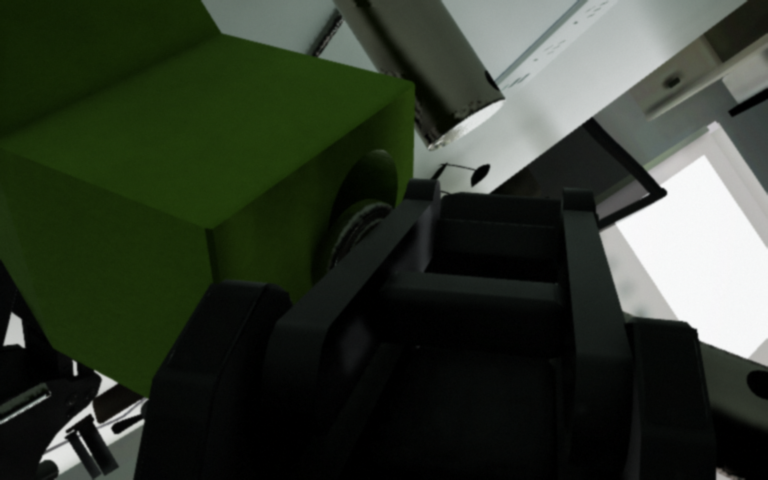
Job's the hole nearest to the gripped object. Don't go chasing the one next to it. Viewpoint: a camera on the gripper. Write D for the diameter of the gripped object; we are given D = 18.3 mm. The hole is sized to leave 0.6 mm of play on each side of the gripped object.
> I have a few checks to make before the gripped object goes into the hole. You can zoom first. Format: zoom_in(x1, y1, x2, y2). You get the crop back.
zoom_in(120, 90, 470, 440)
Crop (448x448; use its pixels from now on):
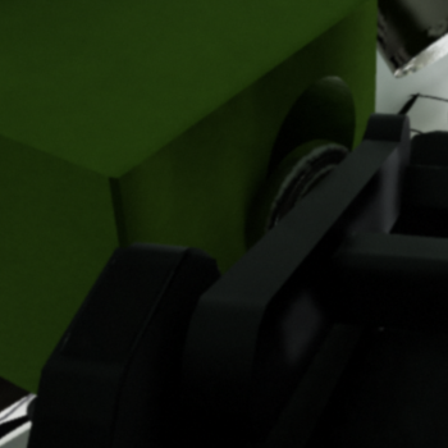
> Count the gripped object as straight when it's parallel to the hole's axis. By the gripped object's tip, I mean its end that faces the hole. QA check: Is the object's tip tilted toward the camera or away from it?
The tip is tilted 4° away from the camera.
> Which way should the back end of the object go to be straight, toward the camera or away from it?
Away from the camera, by 4°.
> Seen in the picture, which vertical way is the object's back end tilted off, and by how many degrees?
Down, 2°
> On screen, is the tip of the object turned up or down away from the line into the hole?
up
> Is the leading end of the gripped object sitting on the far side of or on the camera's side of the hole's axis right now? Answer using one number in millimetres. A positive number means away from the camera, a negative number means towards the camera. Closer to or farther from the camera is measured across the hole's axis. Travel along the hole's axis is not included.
-1.1
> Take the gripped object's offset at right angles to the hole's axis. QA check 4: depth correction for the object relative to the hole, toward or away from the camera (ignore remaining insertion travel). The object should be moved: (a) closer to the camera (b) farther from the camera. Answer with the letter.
b
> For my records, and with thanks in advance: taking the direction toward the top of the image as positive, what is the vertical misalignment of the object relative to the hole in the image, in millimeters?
-6.8 mm
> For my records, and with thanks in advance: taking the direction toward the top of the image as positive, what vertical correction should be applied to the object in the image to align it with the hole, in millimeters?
+6.8 mm
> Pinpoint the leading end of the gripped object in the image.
(296, 211)
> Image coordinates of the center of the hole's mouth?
(313, 156)
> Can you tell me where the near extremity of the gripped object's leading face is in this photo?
(254, 198)
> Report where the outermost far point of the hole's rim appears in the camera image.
(346, 170)
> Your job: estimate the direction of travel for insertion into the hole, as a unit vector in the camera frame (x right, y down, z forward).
[-0.85, -0.30, 0.43]
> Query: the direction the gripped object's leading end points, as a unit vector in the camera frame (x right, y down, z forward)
[-0.81, -0.32, 0.50]
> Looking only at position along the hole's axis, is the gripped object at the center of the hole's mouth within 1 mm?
yes
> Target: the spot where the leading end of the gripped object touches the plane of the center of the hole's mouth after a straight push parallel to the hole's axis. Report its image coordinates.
(289, 209)
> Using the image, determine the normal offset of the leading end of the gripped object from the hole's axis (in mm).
6.9 mm
